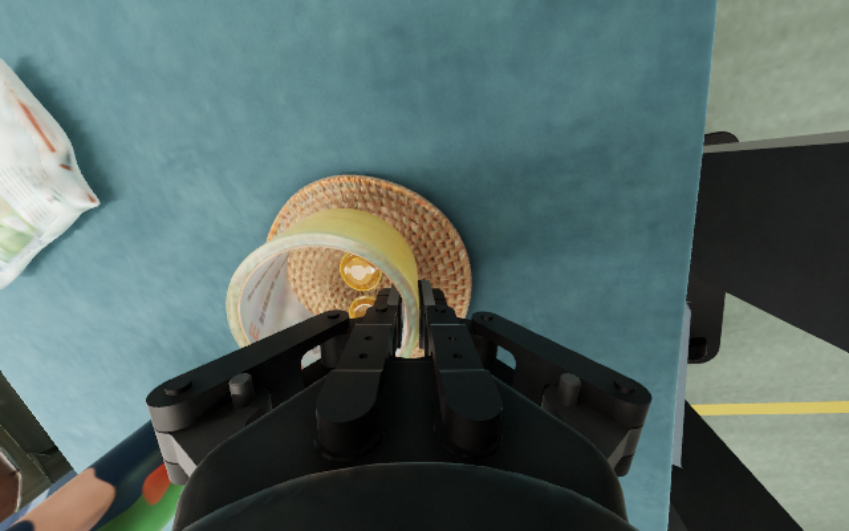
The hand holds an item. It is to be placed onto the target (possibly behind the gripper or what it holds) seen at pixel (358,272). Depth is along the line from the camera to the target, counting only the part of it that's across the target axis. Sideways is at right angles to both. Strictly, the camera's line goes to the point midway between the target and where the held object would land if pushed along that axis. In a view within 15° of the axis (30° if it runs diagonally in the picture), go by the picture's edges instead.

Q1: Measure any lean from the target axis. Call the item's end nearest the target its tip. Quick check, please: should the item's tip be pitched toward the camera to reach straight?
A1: Yes
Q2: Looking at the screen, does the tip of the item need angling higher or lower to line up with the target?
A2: Lower
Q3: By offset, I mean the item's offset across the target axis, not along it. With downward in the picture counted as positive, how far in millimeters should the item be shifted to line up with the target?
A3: +1.8 mm
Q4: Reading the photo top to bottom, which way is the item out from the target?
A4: Toward the top
